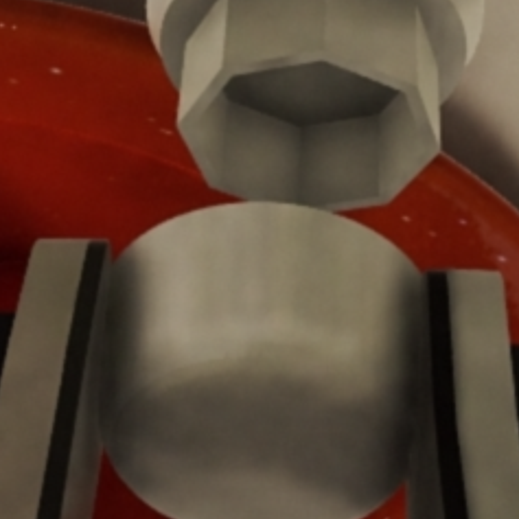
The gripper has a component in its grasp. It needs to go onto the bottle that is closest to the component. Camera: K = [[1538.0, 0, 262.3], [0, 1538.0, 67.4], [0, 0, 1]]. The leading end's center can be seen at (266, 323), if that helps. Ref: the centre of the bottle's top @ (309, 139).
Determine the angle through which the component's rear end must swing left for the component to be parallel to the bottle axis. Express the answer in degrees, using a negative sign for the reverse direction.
0
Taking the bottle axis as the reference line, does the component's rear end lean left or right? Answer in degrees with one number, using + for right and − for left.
0
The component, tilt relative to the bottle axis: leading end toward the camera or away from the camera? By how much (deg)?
away, 9°
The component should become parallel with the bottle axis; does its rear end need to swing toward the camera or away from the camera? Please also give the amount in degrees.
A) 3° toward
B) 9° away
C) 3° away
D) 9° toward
B
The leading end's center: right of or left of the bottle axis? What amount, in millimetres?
left, 3.3 mm
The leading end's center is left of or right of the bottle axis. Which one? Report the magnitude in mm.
left, 3.3 mm
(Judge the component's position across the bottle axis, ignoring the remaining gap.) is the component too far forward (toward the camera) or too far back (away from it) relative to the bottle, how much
too far back, 6.3 mm
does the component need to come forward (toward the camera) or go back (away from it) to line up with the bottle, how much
forward, 6.3 mm
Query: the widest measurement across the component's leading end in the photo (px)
338 px
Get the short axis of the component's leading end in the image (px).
225 px
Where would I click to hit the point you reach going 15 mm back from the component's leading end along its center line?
(259, 453)
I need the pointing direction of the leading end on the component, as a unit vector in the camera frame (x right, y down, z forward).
[0.04, -0.63, 0.77]
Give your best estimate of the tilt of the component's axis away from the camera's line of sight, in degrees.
49°
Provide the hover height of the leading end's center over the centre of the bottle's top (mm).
17.8 mm
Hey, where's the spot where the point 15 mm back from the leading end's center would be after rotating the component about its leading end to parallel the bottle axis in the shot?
(258, 467)
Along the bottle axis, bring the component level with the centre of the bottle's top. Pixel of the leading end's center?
(274, 176)
